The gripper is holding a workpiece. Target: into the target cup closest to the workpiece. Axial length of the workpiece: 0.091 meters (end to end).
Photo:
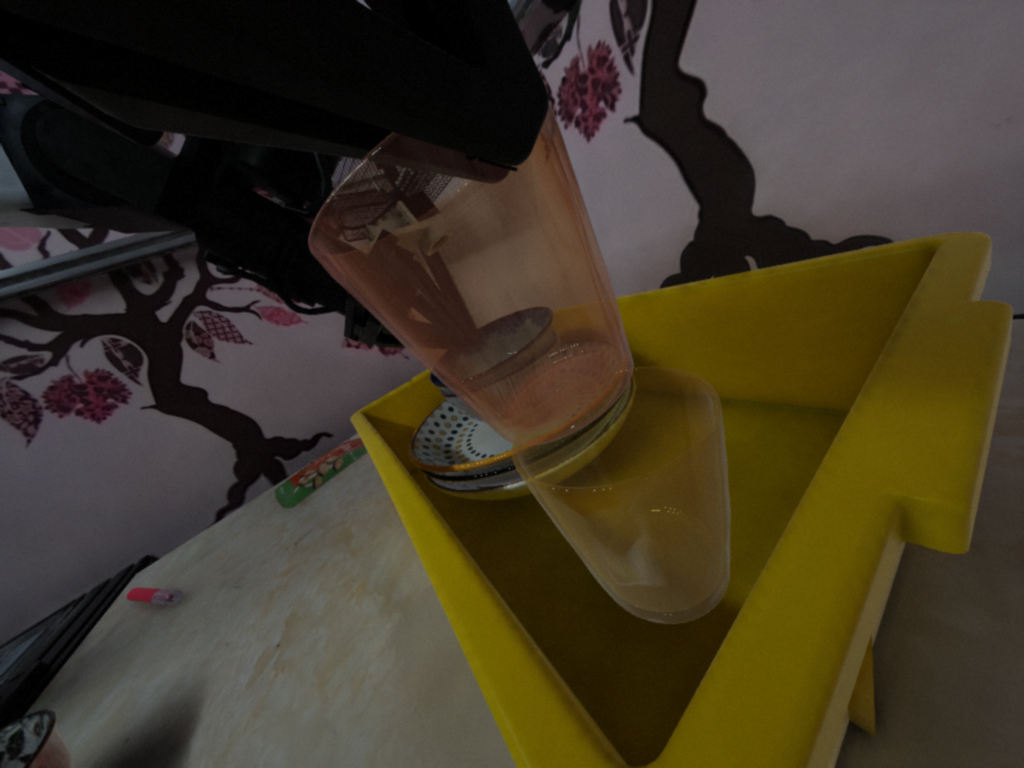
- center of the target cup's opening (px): (602, 415)
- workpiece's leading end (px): (562, 393)
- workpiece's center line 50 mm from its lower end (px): (496, 290)
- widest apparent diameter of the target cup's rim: 203 px
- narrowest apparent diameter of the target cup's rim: 106 px
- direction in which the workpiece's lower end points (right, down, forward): [0.54, 0.76, 0.35]
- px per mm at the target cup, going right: 2.4
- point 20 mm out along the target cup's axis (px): (586, 375)
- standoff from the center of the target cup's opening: 14.9 mm
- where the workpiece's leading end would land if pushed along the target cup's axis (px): (574, 421)

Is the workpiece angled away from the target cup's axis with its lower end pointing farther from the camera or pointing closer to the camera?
farther

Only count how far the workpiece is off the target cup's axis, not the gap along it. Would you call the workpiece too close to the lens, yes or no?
No

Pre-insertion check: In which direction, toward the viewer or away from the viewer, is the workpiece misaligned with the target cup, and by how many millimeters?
Away from the viewer, 3.7 mm
